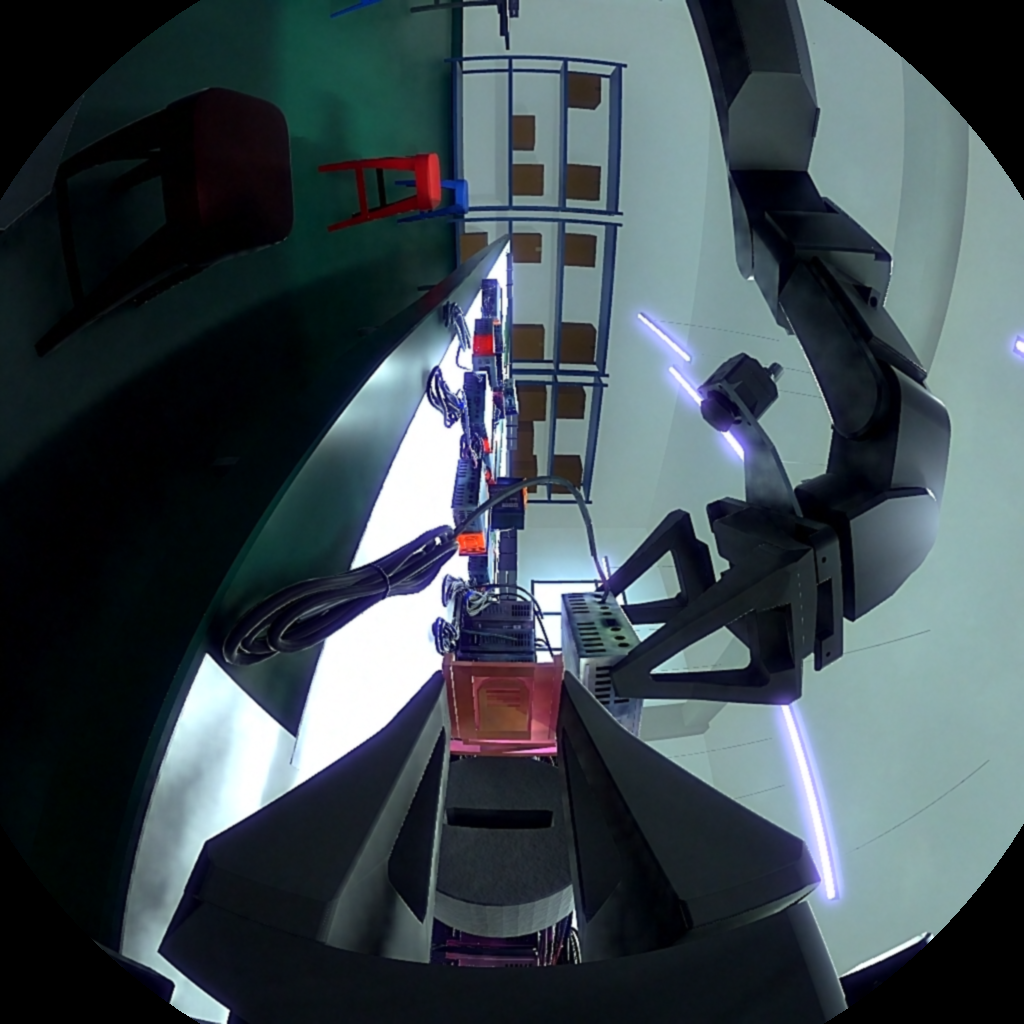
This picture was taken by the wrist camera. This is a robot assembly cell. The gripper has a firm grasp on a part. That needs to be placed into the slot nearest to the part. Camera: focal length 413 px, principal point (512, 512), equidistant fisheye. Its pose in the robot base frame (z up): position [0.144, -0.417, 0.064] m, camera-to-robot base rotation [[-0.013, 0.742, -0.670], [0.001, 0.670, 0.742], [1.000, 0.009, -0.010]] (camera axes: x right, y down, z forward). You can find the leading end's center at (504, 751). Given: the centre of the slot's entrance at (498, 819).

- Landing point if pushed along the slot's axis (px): (504, 819)
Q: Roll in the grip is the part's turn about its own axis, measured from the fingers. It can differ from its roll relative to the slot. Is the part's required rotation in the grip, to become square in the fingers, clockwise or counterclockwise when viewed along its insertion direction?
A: Counterclockwise
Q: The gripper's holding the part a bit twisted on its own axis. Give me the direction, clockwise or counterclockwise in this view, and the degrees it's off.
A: Clockwise, 2°
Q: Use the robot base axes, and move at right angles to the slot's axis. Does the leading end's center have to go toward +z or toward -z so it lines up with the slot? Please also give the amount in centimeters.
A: -z, 0.20 cm
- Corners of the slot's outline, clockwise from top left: (445, 806), (552, 809), (554, 828), (442, 825)
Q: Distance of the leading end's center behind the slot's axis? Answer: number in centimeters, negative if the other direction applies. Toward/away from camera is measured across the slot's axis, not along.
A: -0.02
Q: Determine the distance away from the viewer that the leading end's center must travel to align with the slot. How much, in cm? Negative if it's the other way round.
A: 0.02
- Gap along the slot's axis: 3.33 cm
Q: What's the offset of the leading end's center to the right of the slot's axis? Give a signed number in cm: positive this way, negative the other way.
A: 0.20
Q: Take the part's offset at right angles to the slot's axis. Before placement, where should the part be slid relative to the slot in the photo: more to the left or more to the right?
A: It should be slid more to the left.
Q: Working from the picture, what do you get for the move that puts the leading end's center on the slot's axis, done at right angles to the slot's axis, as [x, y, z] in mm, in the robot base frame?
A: [-0.1, 0.1, -2.0]
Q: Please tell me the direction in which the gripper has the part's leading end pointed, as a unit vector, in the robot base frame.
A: [0.47, 0.88, 0.00]
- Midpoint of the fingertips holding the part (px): (503, 688)
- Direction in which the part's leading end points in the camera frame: [0.00, 0.94, 0.34]
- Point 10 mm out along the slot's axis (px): (498, 801)
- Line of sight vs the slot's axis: 38°
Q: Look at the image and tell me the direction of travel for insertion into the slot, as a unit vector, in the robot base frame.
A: [0.63, 0.78, 0.00]
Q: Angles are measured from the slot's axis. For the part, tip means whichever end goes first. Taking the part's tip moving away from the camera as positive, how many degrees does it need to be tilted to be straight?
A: -11°
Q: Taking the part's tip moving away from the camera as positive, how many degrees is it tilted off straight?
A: 11°
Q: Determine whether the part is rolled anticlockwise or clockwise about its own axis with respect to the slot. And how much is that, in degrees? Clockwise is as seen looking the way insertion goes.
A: 0°
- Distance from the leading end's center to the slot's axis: 0.20 cm
